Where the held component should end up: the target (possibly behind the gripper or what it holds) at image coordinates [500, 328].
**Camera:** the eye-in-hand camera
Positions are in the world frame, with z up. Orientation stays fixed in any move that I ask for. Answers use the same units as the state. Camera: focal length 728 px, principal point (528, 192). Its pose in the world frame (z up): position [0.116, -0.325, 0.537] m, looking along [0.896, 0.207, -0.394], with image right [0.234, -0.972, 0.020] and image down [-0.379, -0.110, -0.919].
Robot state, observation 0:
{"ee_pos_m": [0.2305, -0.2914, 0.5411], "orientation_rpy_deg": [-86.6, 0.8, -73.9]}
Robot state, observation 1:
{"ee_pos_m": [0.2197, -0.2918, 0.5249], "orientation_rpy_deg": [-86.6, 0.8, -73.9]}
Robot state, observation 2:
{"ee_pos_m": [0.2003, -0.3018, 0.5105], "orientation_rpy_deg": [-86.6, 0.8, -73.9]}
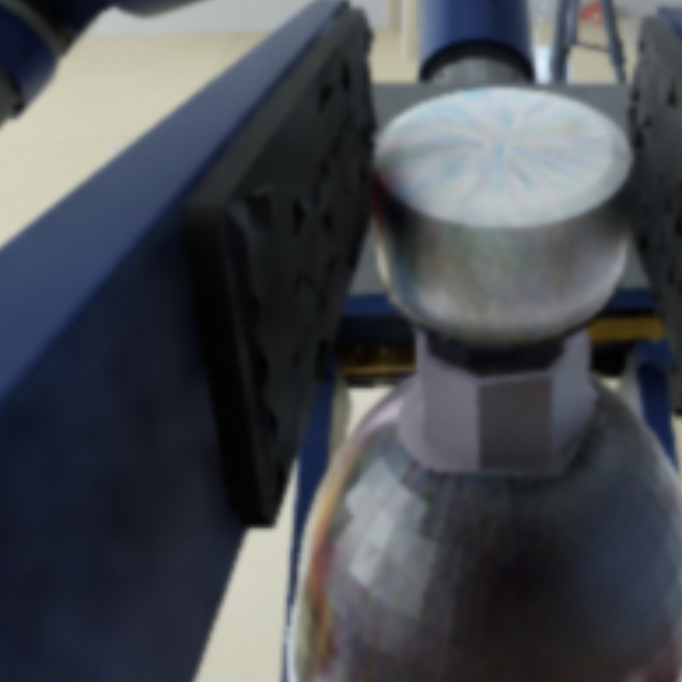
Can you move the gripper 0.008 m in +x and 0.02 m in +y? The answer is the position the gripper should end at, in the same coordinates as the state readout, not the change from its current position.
[0.2083, -0.2818, 0.5105]
